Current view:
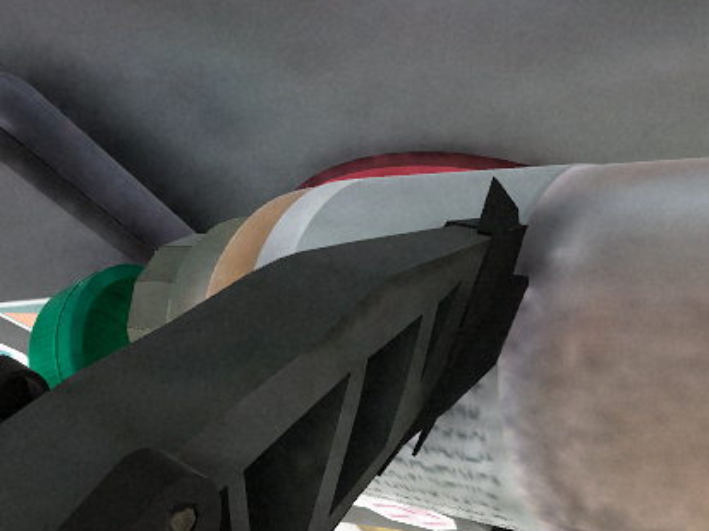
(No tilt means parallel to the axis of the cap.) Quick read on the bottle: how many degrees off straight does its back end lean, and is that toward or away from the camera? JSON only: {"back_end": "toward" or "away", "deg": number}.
{"back_end": "toward", "deg": 5}
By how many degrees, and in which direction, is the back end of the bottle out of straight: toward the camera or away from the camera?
5°, toward the camera
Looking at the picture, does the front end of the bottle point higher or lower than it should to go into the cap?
higher
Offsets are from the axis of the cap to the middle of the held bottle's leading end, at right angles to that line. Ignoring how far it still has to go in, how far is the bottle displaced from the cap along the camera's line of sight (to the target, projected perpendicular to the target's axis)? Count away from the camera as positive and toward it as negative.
-4.9 mm
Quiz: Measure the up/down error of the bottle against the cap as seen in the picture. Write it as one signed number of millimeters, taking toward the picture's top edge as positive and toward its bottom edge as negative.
+3.3 mm
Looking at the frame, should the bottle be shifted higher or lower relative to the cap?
Lower
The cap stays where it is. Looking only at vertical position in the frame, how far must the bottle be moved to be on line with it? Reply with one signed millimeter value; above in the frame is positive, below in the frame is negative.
-3.3 mm
